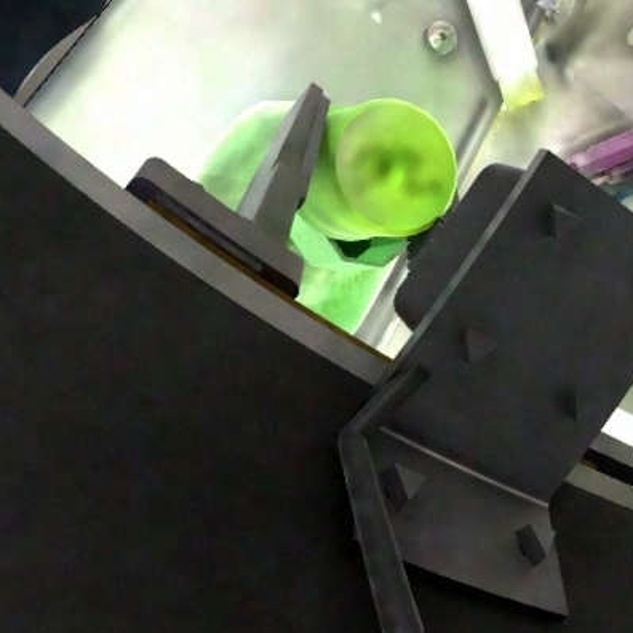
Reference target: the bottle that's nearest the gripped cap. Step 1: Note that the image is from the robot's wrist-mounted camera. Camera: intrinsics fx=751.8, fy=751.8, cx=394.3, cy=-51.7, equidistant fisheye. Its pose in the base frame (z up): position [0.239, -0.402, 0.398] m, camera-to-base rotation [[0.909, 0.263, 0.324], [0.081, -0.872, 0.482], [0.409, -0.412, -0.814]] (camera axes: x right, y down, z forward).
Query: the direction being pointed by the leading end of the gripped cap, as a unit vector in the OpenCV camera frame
[-0.40, 0.39, 0.83]

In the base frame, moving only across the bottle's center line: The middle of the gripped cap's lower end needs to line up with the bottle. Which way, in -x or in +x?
+x

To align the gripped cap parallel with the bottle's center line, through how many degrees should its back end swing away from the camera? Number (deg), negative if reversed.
1

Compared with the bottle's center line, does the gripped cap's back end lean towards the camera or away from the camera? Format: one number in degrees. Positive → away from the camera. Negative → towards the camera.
-1

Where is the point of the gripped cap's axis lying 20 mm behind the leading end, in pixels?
(374, 163)

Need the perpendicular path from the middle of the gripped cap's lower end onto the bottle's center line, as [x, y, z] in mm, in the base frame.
[9.2, -9.7, 0.0]

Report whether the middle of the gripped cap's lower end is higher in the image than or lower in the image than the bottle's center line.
Higher

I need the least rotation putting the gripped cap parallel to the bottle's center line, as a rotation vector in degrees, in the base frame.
[-1, 0, 0]

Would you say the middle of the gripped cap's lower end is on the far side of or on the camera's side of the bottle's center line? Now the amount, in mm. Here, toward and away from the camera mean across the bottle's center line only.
3.9 mm to the camera's side

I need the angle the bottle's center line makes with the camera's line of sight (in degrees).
23

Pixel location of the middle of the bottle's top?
(370, 214)

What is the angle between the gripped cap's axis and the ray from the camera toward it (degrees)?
22

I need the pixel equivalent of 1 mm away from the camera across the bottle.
3.3

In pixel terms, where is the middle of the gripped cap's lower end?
(346, 173)

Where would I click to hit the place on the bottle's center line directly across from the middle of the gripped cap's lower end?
(374, 213)

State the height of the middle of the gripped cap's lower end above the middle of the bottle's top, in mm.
3.2

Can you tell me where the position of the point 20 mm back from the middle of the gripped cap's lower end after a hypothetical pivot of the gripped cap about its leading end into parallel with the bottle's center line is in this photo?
(374, 162)

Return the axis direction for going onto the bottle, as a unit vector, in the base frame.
[0.00, 0.00, -1.00]

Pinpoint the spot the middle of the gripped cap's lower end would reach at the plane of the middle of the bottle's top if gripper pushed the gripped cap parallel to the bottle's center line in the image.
(342, 175)

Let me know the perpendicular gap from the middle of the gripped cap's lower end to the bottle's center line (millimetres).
13.4
